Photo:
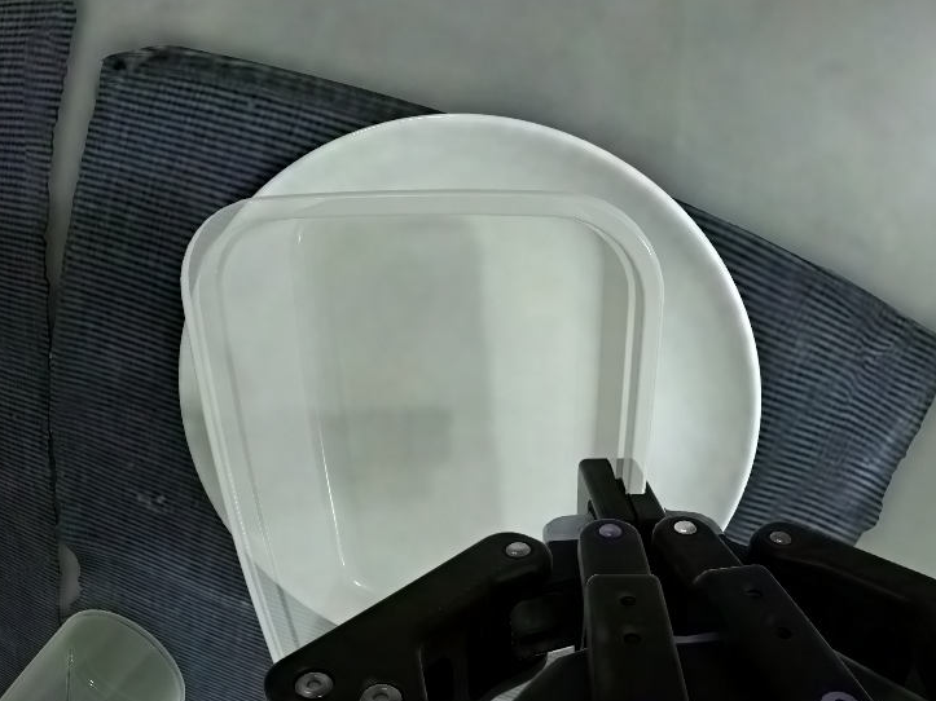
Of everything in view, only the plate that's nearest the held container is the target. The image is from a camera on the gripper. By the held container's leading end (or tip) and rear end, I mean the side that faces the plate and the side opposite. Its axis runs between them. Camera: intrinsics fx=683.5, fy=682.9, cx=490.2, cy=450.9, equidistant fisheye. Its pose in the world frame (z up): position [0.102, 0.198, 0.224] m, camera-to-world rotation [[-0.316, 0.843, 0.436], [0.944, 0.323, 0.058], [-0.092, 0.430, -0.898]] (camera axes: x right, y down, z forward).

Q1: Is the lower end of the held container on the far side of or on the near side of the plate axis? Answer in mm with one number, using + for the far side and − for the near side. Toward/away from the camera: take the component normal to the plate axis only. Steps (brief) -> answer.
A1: Leading end at (454, 430), plate at (456, 435)
Gap along the axis ≈ 14.7 mm
Pushed straight in, it lands at (460, 411)
Its miss has a component of 23.4 px to the near side
Scale that way ≈ 2.87 px/mm
Offset = 23.4 / 2.87 = 8.2 mm
=> -8.2
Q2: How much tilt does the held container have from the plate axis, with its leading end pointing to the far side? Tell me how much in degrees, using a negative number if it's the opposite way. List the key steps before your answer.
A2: Leading end at (454, 430)
50 mm back along its center line: (427, 532)
If it were straight, that would be at (423, 518)
The difference has a component of 13.3 px to the far side
At about 3.58 px/mm, that's 13.3 / 3.58 = 3.7 mm
Its rear end leans asin(3.7 / 50) = 4° that way, so its leading end points to the near side
=> -4
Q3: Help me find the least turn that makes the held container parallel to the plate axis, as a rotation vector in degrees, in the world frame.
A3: [2, -4, 0]
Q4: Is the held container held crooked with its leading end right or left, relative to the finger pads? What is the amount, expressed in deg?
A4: 6 degrees right
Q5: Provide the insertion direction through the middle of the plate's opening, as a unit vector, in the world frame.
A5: [0.00, 0.00, -1.00]
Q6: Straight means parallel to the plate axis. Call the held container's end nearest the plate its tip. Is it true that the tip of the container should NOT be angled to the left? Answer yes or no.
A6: yes
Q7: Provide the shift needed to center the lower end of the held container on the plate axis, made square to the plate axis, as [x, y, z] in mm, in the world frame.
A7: [8.1, 1.2, 0.0]
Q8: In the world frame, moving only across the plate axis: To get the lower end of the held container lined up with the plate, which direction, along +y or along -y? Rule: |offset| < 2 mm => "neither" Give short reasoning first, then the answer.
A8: Move right ≈ 1.2 mm, along [0.00, 1.00, 0.00]
Move to the far side ≈ 8.1 mm, along [1.00, 0.00, 0.00]
y: 1.2 × 1.0 + 8.1 × 0.0 = 1.2 mm
=> neither
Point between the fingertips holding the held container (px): (604, 490)
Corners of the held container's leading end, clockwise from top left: (299, 207), (601, 203), (575, 603), (351, 592)
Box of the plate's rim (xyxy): [193, 133, 747, 652]
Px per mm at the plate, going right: 3.1
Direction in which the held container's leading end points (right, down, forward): [0.08, -0.50, 0.86]
